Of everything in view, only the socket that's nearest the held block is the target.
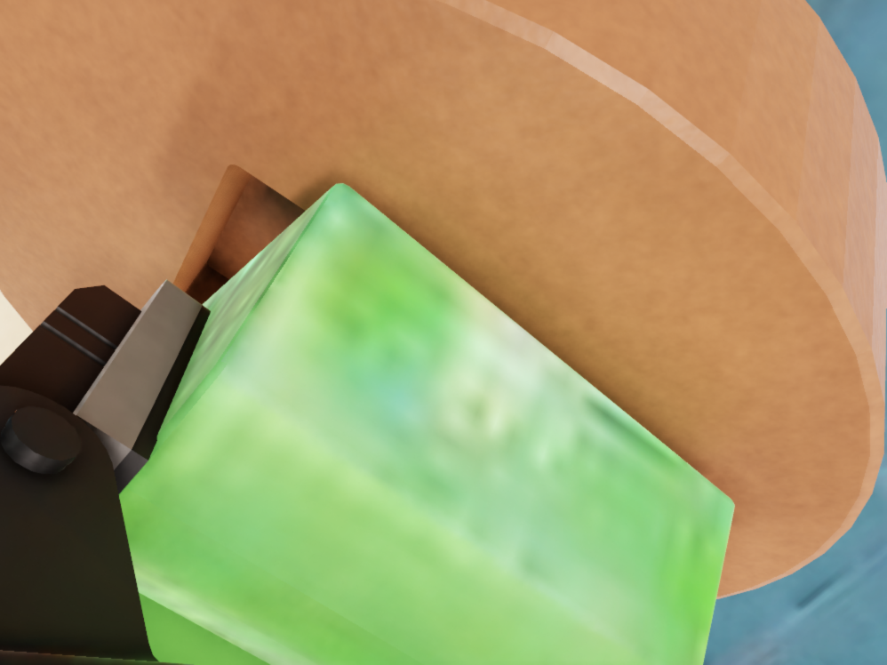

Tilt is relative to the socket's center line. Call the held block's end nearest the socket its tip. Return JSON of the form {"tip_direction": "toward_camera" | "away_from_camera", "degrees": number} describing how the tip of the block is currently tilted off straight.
{"tip_direction": "toward_camera", "degrees": 3.6}

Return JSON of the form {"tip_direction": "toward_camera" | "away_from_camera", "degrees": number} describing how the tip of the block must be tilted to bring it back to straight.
{"tip_direction": "away_from_camera", "degrees": 3.6}

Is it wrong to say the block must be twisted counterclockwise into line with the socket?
No

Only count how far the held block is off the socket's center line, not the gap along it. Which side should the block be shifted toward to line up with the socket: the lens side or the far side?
the far side

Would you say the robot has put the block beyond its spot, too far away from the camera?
No

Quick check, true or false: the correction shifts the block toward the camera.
False

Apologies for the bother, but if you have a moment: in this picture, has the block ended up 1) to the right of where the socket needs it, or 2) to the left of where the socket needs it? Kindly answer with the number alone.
1
